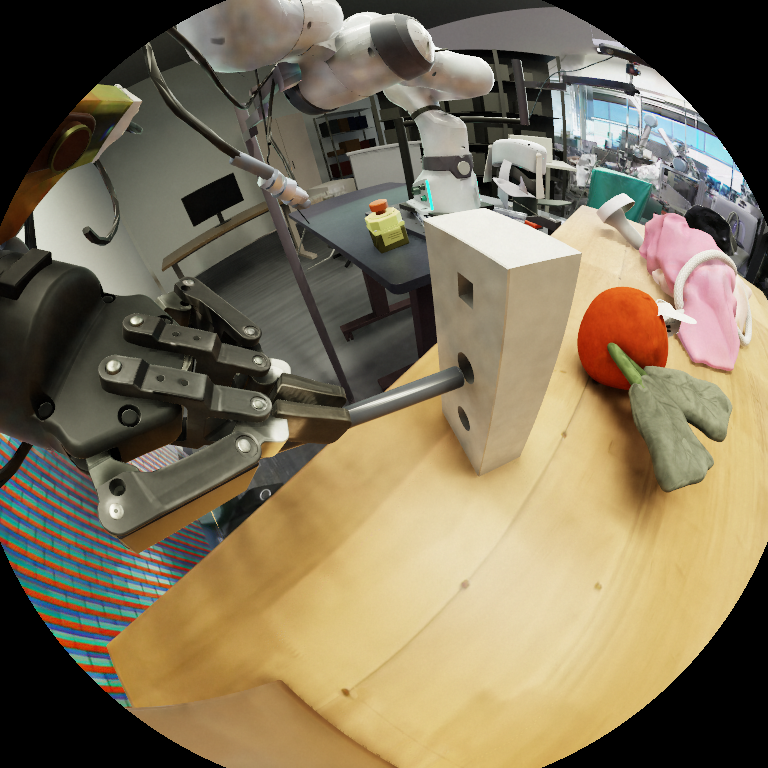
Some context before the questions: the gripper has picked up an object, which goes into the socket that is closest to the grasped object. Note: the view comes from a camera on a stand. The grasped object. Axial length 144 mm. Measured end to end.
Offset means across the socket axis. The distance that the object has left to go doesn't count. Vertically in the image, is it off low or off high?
Low
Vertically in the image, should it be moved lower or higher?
Higher
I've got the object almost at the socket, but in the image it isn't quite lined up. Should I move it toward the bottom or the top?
top
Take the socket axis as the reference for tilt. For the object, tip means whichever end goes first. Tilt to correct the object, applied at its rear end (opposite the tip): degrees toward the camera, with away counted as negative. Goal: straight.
5°
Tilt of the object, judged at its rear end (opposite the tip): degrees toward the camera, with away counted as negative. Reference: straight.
-5°
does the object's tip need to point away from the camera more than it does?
yes
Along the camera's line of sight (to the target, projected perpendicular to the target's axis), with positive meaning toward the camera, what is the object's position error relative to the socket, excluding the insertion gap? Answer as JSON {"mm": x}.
{"mm": -2}
